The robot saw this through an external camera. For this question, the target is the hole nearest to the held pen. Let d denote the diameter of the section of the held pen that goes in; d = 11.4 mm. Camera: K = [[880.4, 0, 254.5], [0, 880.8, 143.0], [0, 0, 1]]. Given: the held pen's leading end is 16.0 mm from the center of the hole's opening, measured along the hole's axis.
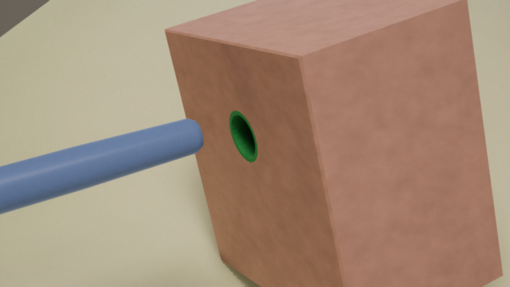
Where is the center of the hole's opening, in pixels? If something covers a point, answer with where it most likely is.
(243, 136)
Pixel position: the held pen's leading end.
(198, 133)
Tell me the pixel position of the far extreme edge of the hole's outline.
(234, 139)
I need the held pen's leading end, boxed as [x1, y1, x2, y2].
[191, 117, 204, 150]
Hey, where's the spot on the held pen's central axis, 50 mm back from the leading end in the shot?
(18, 185)
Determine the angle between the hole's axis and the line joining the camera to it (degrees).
66.4°
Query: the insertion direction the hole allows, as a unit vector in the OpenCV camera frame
[0.85, -0.33, 0.41]
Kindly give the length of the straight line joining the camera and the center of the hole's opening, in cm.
25.7 cm
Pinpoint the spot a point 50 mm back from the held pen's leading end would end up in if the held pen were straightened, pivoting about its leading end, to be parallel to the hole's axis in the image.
(24, 198)
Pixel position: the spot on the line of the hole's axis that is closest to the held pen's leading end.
(195, 155)
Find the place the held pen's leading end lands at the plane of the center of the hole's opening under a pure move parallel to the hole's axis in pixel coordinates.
(247, 115)
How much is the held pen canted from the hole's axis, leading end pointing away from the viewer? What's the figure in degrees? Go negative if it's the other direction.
-3.0
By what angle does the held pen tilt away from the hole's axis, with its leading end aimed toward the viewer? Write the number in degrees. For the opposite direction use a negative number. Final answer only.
3.0
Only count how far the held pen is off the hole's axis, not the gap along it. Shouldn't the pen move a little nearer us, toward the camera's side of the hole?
No
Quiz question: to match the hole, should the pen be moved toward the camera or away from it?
Away from it
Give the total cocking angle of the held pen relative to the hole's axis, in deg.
5.3°
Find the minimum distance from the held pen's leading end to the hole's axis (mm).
10 mm
